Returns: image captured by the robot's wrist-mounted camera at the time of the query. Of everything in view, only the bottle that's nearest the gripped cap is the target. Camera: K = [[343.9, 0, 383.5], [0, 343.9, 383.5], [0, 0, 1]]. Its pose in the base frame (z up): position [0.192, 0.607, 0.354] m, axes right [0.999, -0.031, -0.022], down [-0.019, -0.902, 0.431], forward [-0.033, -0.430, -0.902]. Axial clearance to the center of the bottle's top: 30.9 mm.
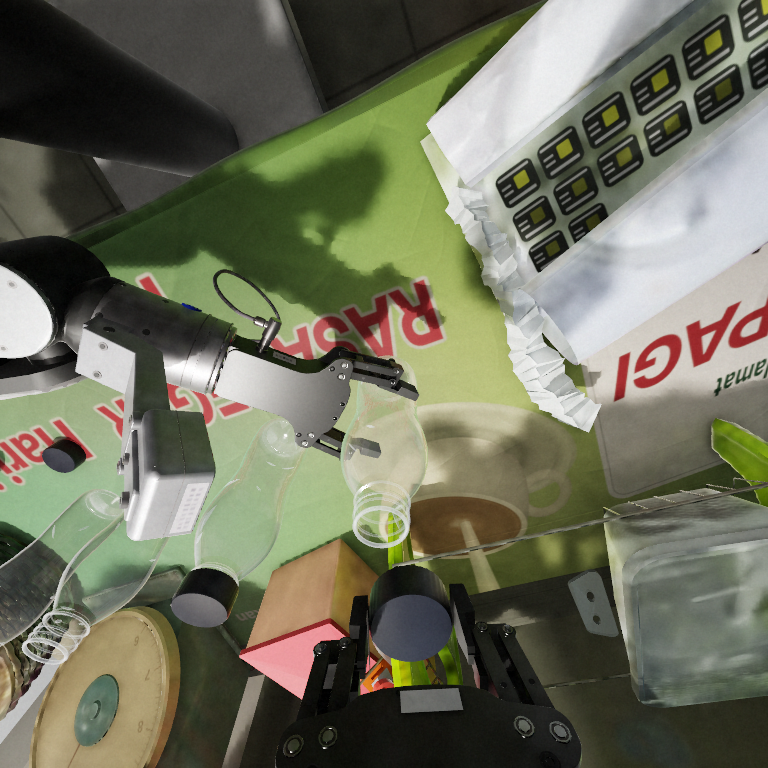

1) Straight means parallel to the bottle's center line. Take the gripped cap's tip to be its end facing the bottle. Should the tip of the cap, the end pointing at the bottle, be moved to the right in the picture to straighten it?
Yes
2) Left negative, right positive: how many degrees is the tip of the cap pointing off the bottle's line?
-2°
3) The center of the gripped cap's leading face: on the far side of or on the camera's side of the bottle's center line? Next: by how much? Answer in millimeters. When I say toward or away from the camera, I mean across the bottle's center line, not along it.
far side, 15.1 mm
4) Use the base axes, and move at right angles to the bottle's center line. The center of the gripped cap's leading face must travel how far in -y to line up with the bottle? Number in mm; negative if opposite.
-15.3
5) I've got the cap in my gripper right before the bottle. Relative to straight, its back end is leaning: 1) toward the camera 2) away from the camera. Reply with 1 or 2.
1
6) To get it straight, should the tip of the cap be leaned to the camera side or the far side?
Lean it 14° to the camera side.
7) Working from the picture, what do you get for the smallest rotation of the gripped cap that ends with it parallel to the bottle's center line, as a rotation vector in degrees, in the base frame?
[14, -3, 0]
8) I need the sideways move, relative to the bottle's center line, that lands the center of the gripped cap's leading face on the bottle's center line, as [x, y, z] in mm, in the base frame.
[-14.7, 15.3, 0.0]
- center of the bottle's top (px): (380, 529)
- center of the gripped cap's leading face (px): (408, 598)
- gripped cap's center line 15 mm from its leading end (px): (410, 623)
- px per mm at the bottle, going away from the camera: 1.2
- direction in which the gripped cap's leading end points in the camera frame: [-0.02, -0.20, 0.98]
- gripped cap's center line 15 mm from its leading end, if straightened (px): (409, 629)
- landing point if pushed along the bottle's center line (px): (406, 547)
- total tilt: 14°
